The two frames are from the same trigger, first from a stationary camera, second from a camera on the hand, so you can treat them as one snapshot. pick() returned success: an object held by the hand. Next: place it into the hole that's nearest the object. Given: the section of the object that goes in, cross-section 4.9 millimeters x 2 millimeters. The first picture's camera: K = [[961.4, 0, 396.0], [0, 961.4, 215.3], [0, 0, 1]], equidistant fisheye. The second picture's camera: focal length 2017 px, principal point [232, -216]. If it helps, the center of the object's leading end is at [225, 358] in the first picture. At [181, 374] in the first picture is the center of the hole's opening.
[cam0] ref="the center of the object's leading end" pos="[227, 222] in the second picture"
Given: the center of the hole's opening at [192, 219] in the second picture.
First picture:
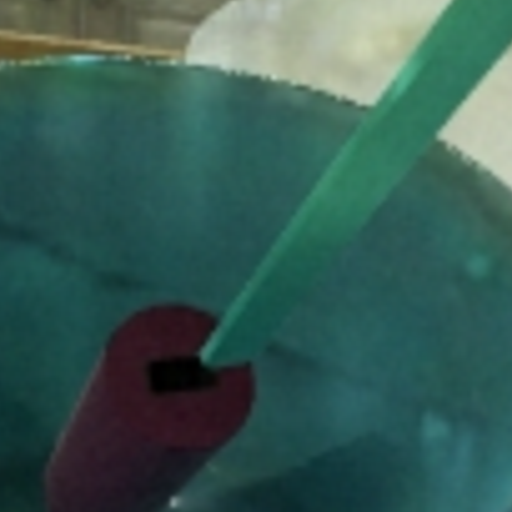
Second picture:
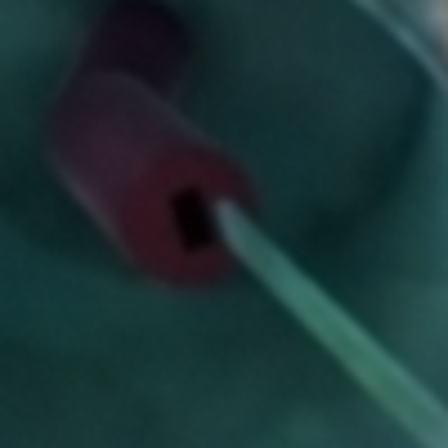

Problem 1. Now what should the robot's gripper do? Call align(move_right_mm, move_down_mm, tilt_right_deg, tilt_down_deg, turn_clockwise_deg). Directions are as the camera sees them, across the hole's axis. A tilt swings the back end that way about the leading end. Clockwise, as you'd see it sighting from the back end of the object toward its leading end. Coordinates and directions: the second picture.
align(-1.3, 1.7, -1, 0, 3)
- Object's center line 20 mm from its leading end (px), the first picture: [325, 235]
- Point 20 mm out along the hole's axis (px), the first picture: [261, 263]
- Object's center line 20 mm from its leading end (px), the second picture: [301, 288]
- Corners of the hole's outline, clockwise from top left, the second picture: [169, 198], [197, 186], [214, 240], [186, 252]
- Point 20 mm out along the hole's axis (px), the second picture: [256, 283]
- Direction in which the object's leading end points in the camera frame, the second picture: [-0.31, -0.07, 0.95]
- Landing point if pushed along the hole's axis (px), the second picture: [205, 201]
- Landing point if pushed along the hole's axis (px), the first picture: [199, 391]
